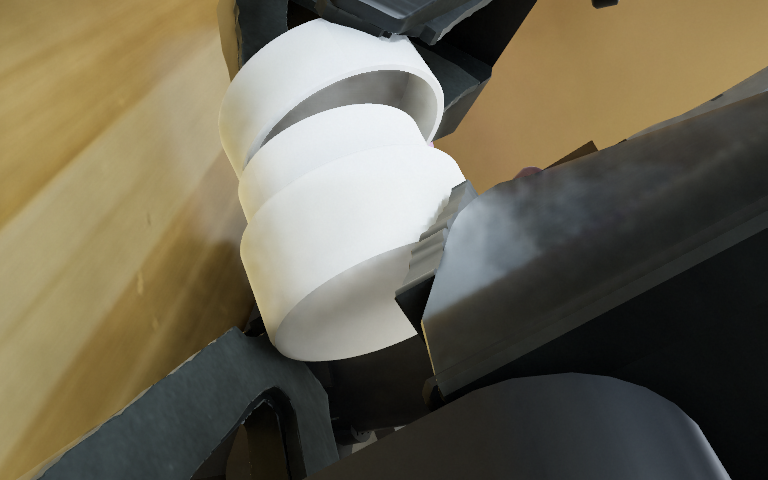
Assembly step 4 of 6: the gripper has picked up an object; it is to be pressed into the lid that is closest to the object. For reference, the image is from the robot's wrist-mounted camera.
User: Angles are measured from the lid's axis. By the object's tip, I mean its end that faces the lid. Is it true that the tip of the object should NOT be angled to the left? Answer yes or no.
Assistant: no
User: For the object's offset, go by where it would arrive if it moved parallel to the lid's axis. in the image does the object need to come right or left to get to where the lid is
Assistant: right
